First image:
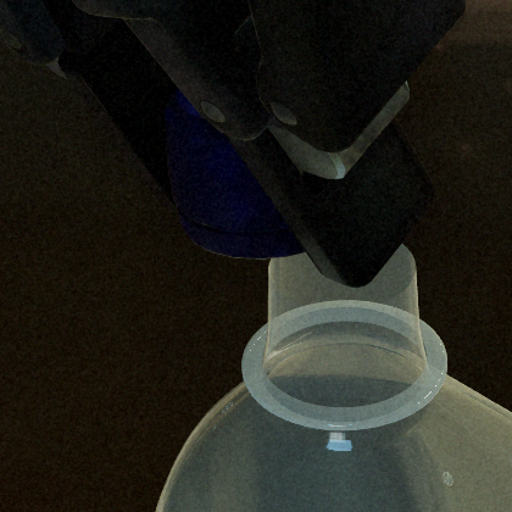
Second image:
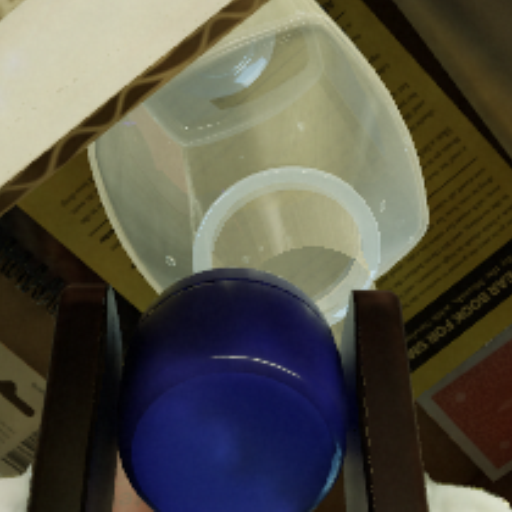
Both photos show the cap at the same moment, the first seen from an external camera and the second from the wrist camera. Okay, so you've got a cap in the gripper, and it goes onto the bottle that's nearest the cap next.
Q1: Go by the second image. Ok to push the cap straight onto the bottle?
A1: Not yet. Swing the cap's back end 6.3° right, pivoting on its leading end. Shift the cap 12.3 mm right. Then push it straight on.
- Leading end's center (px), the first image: (276, 212)
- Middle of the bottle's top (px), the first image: (342, 267)
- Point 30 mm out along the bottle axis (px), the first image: (338, 98)
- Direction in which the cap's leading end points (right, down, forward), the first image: [0.10, 0.88, 0.47]
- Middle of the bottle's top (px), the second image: (306, 313)
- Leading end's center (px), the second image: (233, 353)
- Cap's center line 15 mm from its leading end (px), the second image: (232, 419)
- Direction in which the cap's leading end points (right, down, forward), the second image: [0.01, -0.35, 0.94]
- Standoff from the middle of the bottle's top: 5.9 mm
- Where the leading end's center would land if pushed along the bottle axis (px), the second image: (229, 330)
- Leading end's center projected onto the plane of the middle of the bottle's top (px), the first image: (277, 244)
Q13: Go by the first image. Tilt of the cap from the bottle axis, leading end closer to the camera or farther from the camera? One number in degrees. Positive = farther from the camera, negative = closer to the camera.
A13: -4.3
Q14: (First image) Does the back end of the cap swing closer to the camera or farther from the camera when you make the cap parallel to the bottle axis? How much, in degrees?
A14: 4.3° closer
